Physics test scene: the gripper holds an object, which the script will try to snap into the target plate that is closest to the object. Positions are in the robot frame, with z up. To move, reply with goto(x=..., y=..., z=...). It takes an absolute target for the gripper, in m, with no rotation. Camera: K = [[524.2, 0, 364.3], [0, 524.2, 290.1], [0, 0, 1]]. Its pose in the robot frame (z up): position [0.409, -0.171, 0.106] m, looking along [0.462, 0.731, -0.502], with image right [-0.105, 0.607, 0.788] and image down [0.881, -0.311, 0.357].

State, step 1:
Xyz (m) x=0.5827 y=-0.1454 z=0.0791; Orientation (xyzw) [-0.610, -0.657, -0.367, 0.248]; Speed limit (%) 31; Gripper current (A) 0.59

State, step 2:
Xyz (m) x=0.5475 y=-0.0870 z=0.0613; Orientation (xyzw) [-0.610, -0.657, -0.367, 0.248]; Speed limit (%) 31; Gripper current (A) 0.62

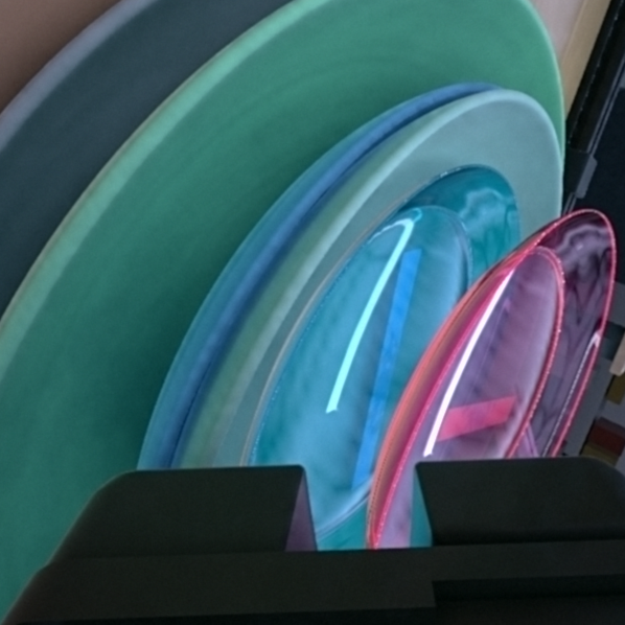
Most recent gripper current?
0.62 A

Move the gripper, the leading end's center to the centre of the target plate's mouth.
goto(x=0.5366, y=-0.1135, z=0.0537)

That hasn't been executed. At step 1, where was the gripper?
x=0.5827 y=-0.1454 z=0.0791

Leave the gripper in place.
goto(x=0.5475, y=-0.0870, z=0.0613)
